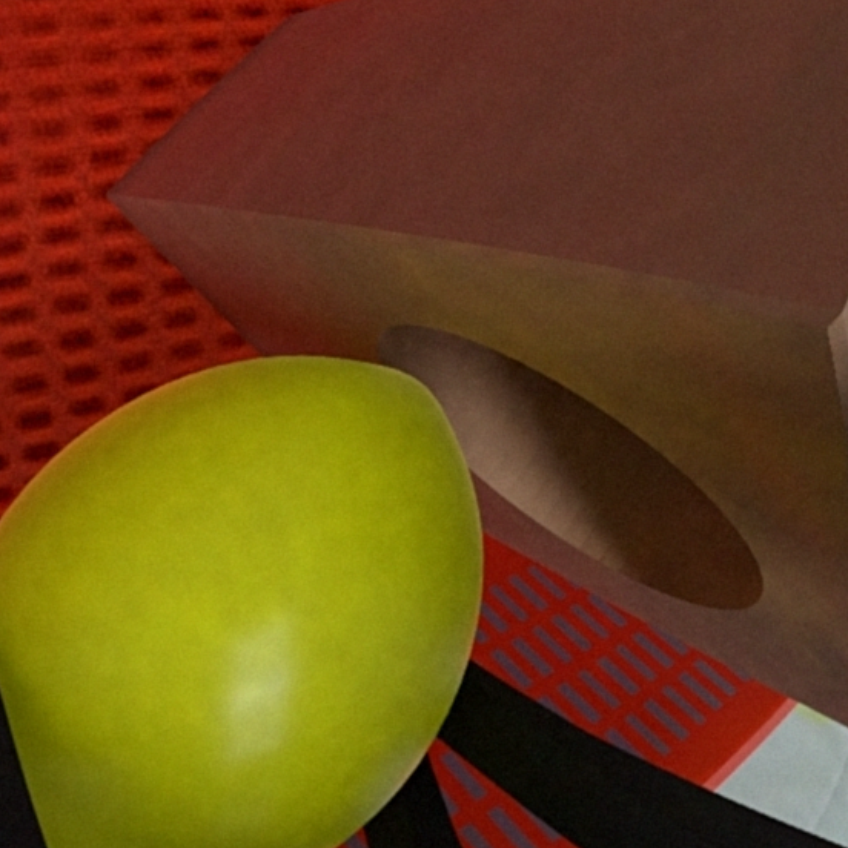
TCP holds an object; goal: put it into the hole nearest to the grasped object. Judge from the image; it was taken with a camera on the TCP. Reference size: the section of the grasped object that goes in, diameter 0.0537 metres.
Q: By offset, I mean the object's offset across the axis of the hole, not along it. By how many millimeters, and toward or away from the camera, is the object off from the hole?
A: 5.8 mm toward the camera.

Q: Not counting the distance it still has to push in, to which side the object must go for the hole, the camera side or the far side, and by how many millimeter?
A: To the far side, 5.8 mm.

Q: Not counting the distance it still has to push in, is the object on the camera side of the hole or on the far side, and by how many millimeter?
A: On the camera side, 5.8 mm.

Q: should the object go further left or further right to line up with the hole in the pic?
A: further right

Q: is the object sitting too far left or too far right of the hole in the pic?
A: too far left

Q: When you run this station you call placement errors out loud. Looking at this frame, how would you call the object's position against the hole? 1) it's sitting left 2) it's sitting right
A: 1
